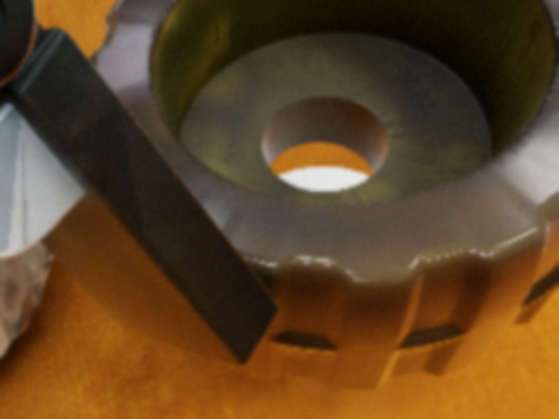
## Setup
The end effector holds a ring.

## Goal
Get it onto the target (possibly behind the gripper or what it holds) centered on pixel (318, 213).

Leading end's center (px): (317, 188)
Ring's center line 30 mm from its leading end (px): (333, 56)
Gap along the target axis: 18.0 mm
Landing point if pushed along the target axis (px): (319, 247)

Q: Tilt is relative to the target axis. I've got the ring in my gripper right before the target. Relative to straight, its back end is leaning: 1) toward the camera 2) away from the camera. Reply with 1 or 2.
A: 1

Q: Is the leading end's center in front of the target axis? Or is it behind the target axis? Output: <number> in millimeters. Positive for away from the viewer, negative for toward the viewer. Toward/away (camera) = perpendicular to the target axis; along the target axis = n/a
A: -6.6

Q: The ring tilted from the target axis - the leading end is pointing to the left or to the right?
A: Left
